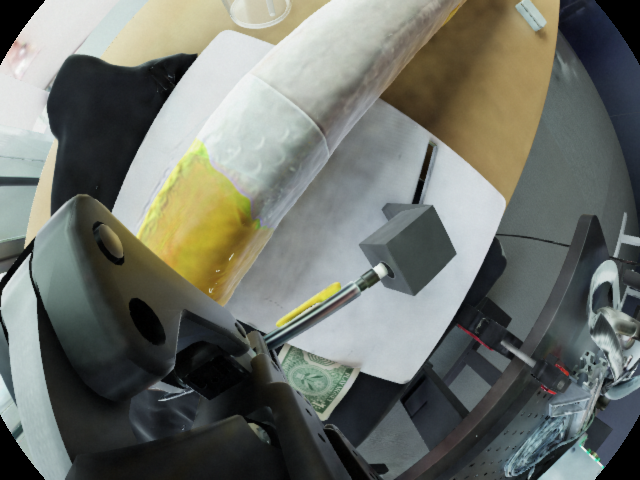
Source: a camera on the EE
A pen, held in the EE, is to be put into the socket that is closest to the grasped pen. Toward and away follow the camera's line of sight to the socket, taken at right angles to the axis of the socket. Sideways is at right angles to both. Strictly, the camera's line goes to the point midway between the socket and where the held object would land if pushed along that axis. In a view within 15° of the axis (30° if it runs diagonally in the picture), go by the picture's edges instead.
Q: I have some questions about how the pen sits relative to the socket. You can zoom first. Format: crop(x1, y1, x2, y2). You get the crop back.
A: crop(320, 230, 420, 330)
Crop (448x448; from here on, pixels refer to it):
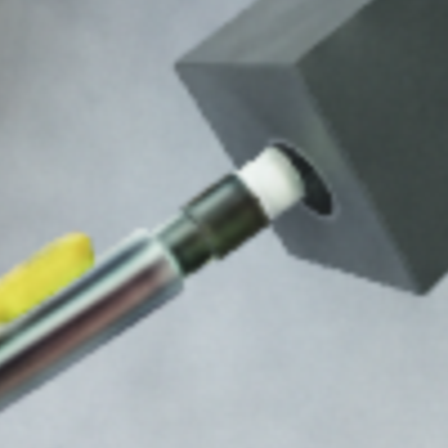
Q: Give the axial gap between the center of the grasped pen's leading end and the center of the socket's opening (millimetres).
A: 2 mm
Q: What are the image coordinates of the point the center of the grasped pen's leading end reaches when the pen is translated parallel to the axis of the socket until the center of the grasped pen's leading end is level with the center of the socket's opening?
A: (301, 160)
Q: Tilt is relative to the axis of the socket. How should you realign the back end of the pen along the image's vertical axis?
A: Tilt it down
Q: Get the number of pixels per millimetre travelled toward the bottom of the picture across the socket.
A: 9.0
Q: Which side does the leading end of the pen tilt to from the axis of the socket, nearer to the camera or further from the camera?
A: Nearer
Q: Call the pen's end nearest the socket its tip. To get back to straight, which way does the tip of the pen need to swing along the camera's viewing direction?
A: Away from the camera
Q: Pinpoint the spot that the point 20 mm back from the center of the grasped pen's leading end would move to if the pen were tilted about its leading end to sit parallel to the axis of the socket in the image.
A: (145, 286)
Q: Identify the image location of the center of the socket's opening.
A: (301, 179)
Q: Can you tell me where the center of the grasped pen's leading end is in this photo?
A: (289, 170)
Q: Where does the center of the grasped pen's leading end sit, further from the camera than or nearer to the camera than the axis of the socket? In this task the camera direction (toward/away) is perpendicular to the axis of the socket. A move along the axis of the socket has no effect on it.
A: Nearer
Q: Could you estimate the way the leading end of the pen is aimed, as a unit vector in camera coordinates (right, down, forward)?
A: [0.84, -0.54, 0.10]
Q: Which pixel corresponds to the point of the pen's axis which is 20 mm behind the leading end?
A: (135, 277)
